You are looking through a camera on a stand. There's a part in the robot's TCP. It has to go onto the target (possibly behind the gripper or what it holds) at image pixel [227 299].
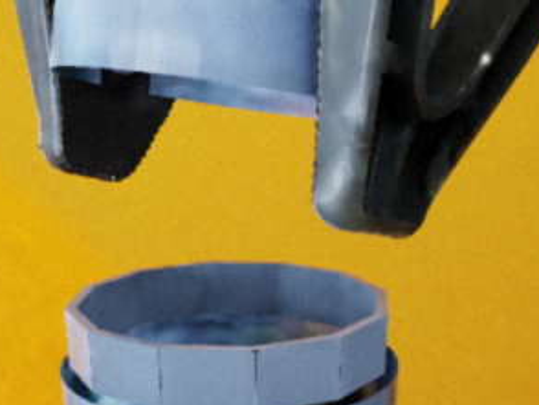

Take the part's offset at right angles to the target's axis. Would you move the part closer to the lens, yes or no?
Yes

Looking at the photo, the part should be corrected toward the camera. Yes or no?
Yes

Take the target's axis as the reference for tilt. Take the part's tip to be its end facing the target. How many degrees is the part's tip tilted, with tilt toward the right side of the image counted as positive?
-9°

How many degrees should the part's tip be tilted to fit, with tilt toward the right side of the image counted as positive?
9°

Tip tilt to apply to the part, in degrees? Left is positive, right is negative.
-9°

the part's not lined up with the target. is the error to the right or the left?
to the right

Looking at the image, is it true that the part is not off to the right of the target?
No

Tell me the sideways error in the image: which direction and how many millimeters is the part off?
Right, 1.2 mm

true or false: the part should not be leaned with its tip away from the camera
false

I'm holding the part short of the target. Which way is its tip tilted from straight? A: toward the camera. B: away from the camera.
A

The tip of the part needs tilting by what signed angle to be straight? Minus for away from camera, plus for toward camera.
-9°
